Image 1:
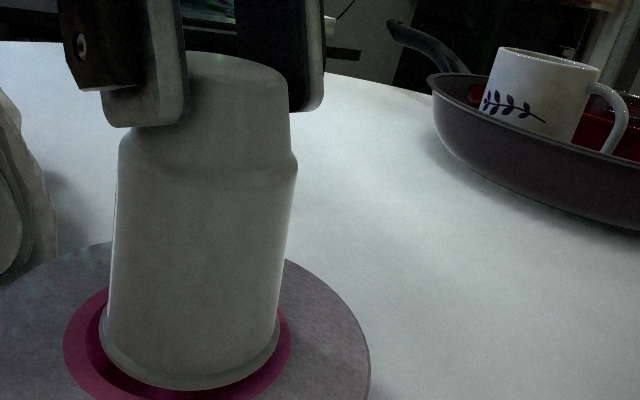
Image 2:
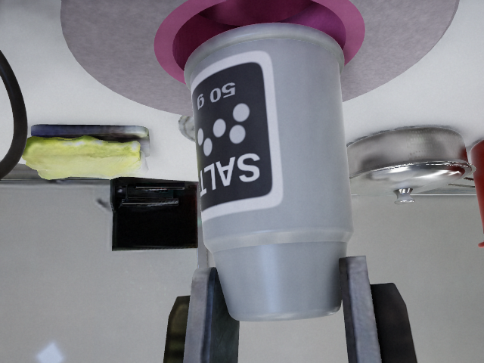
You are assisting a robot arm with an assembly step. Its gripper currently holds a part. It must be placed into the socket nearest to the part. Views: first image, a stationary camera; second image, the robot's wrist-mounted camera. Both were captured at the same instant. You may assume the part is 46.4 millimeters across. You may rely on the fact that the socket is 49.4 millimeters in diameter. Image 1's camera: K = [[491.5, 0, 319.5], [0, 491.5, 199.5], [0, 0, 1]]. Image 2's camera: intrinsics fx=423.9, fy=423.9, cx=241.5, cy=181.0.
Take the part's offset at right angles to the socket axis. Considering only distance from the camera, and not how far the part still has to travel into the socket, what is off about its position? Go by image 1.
It is too close to the camera
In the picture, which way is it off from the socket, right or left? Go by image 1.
right
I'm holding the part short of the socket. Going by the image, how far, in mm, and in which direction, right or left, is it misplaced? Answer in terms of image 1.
2 mm, right
